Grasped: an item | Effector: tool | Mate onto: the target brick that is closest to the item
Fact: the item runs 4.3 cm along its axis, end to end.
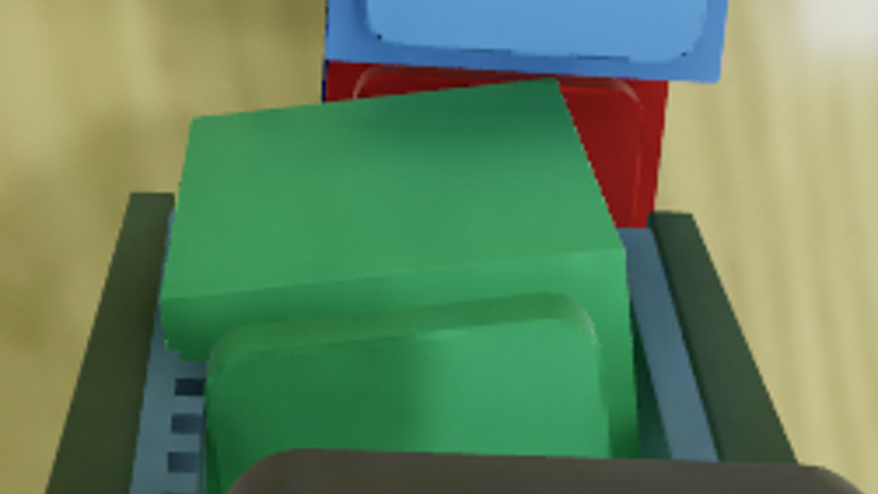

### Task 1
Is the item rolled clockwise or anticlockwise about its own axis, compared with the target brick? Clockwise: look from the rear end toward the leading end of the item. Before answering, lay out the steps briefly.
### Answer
Across its leading end, its midline runs from (213, 286) to (570, 247)
Matched to the target brick, that would run from (212, 256) to (570, 277)
So it's rolled about 10° anticlockwise
=> Anticlockwise

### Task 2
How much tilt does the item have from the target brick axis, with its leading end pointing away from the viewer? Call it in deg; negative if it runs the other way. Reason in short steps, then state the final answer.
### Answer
If it were straight, the item would be seen about 22° from end-on
It's seen about 23° from end-on
Its rear end leans 23 - 22 = 1° away from the viewer, so its leading end points toward the viewer
=> -1

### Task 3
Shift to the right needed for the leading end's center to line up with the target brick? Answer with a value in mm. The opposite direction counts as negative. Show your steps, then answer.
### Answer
Leading end at (392, 266), target brick at (490, 222)
Gap along the axis ≈ 7.4 mm
Pushed straight on, it lands at (390, 237)
Its miss has a component of 101.3 px to the left
Scale that way ≈ 10.8 px/mm
Offset = 101.3 / 10.8 = 9.4 mm
=> 9.4

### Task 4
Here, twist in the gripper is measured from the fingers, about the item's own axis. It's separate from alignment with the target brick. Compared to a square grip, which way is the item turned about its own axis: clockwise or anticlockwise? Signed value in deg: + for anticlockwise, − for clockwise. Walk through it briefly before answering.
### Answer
Across its leading end, its midline runs from (213, 286) to (570, 247)
Square in the fingers, that would run from (211, 261) to (570, 272)
So it's rolled about 9° anticlockwise
=> 9

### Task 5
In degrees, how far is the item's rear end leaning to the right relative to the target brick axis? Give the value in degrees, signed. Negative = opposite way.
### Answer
1

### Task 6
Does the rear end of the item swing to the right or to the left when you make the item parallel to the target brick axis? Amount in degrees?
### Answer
Left, 1°
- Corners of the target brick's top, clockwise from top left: (355, 71), (651, 91), (620, 367), (334, 349)
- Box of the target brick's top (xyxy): [334, 71, 651, 367]
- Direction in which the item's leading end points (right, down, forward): [-0.03, -0.26, 0.97]
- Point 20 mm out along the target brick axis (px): (507, 306)
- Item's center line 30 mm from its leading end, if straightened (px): (400, 416)
